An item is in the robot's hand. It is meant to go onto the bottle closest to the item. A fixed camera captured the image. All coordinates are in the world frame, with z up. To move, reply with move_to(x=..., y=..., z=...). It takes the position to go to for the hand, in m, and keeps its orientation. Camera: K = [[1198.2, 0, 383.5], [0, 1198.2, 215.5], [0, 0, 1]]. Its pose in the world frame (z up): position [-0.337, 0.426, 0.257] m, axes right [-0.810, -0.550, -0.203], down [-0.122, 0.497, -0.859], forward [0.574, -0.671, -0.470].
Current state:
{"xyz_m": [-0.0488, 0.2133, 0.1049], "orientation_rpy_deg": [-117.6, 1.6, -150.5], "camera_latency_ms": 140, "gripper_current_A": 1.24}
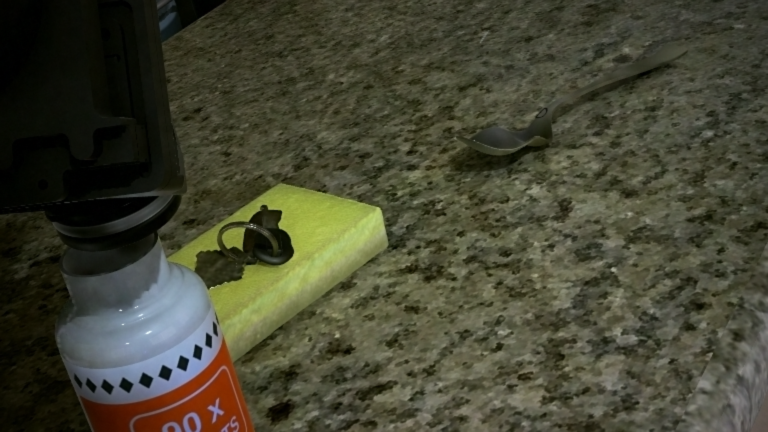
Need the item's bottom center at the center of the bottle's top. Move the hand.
move_to(x=-0.0511, y=0.2239, z=0.0982)
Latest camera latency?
140 ms
